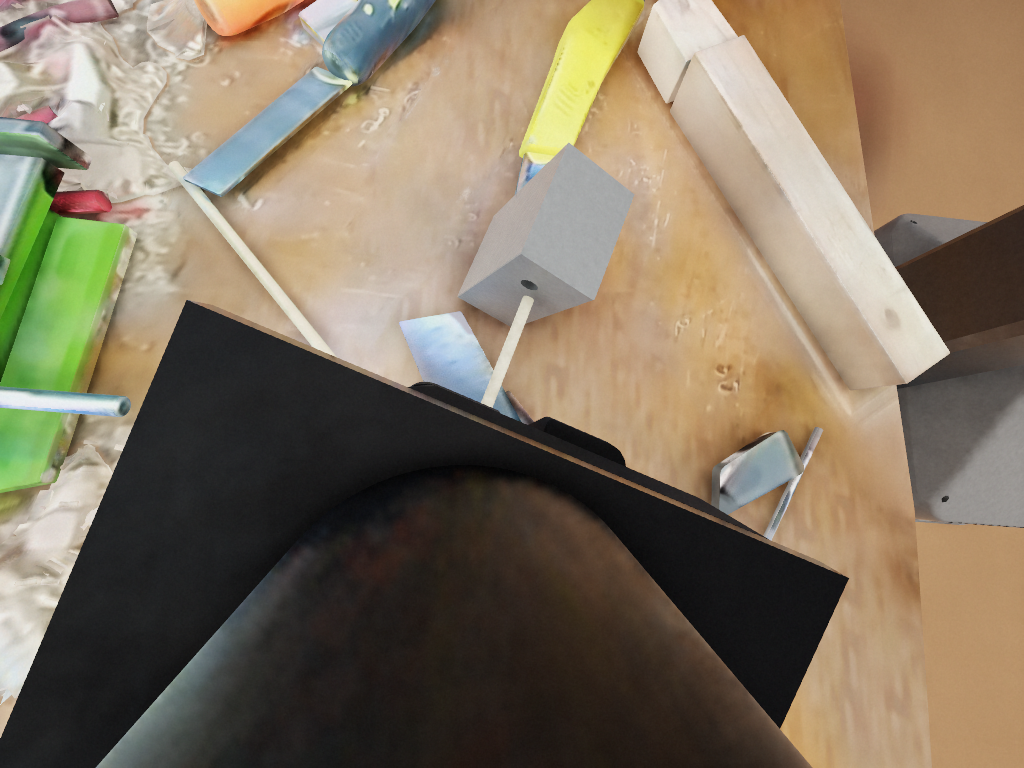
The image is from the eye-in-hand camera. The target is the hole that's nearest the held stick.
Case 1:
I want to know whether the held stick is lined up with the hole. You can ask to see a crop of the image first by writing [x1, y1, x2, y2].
[480, 260, 580, 360]
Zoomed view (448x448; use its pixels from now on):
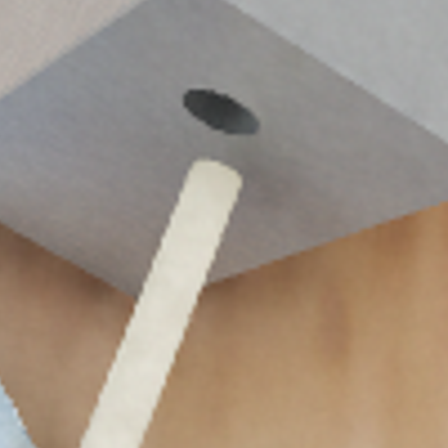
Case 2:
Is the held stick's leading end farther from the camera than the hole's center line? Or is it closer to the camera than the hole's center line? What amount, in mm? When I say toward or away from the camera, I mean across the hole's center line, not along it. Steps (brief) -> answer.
Leading end at (216, 174), hole at (220, 112)
Gap along the axis ≈ 2.5 mm
Pushed straight in, it lands at (226, 150)
Its miss has a component of 32.4 px farther from the camera
Scale that way ≈ 4.6 px/mm
Offset = 32.4 / 4.6 = 7.0 mm
=> farther, 7.0 mm
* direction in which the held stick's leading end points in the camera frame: [0.34, -0.90, 0.26]
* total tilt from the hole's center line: 4 degrees
